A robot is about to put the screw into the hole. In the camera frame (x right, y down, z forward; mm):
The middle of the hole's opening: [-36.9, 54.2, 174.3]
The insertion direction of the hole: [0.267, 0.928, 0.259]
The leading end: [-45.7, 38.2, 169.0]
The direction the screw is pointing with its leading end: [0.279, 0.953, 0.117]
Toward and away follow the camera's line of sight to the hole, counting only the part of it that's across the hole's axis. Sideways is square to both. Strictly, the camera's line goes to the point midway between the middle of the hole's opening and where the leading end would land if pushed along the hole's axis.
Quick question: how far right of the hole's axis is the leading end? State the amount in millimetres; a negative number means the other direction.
-3.9
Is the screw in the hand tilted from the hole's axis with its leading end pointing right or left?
Left
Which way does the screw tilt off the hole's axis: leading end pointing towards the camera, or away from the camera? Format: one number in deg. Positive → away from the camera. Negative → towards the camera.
-8
